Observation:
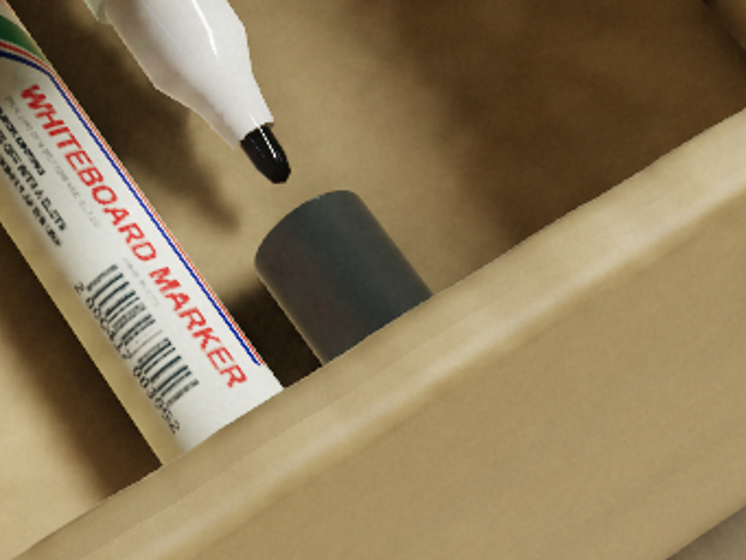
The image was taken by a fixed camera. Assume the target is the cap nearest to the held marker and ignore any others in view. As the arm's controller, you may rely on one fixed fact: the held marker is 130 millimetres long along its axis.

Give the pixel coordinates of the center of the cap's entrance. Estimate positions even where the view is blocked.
x=307, y=235
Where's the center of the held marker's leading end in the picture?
x=285, y=182
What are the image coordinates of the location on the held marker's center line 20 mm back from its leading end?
x=188, y=40
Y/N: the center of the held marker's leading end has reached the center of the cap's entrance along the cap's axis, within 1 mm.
no
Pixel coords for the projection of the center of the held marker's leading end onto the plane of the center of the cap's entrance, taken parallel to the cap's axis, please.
x=317, y=224
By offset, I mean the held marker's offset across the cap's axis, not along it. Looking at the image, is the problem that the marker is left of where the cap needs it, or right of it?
It's right of it.
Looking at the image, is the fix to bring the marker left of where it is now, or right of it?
The fix is to bring it left.
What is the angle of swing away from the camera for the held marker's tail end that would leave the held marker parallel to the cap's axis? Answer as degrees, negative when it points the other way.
15
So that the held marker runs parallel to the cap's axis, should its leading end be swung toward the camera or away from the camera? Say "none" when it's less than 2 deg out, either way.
toward
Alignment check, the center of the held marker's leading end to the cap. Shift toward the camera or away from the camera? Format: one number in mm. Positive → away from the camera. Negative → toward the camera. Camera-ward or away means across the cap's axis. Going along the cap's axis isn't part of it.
1
